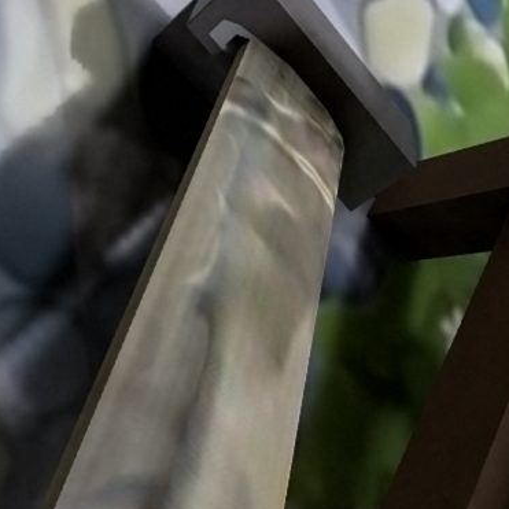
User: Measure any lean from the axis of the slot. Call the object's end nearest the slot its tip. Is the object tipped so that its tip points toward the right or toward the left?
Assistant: Its tip points toward the right.
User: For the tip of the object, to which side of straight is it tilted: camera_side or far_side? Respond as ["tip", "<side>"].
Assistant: ["tip", "camera_side"]
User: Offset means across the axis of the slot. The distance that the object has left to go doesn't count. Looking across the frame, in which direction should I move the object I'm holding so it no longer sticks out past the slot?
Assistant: To the left.
